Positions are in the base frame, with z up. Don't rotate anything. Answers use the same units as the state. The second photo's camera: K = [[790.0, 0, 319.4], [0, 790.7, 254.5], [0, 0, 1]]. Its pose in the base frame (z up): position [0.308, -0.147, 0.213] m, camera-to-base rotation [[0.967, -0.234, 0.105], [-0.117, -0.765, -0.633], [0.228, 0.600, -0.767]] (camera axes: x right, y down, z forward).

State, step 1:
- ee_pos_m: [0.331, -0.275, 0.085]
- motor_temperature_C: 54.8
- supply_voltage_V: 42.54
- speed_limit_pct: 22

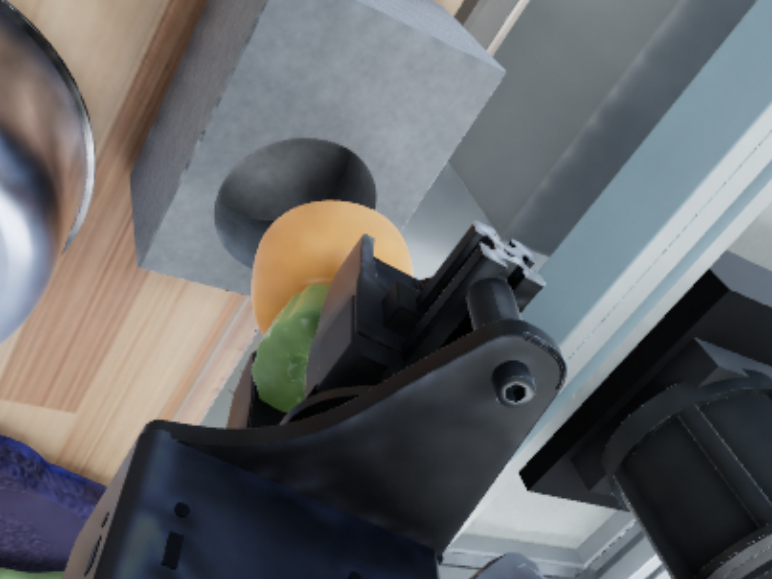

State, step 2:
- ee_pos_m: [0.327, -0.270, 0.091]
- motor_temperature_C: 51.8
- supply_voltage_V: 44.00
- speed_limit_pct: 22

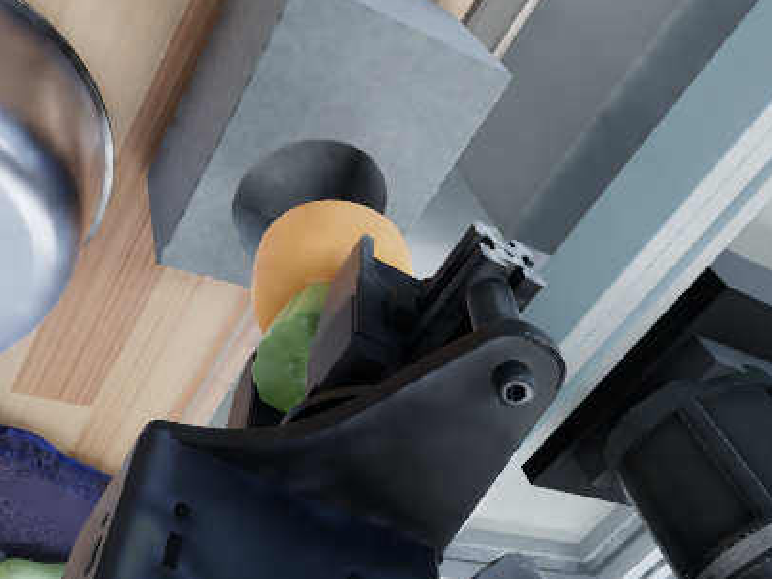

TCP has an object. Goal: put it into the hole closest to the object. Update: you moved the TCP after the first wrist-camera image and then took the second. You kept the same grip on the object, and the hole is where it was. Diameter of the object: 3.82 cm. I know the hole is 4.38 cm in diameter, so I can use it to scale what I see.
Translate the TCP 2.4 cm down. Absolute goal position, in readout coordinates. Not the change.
[0.327, -0.270, 0.067]
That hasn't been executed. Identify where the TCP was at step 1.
[0.331, -0.275, 0.085]
